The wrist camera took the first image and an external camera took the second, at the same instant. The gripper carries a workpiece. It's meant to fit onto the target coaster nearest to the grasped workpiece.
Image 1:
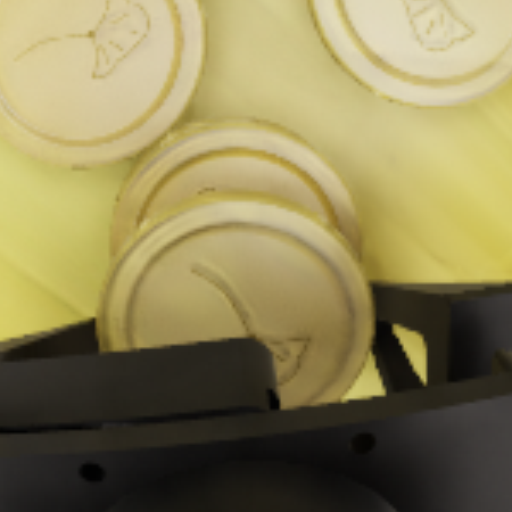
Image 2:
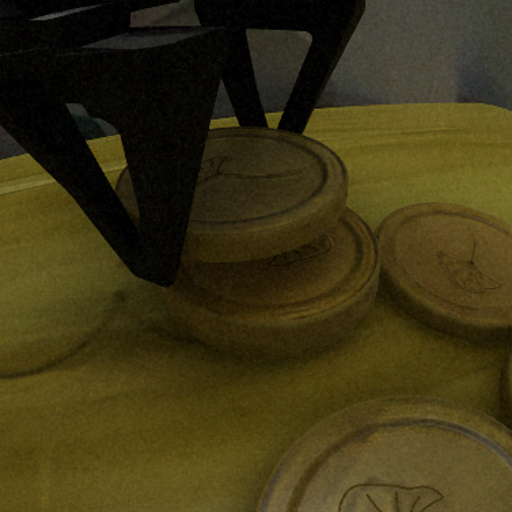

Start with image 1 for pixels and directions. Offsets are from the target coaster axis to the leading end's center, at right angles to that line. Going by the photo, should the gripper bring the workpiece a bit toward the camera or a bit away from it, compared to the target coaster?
A bit toward the camera, 15.5 mm.
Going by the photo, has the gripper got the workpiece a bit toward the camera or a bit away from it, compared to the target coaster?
A bit away from the camera, 15.5 mm.
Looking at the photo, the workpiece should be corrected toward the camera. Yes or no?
Yes
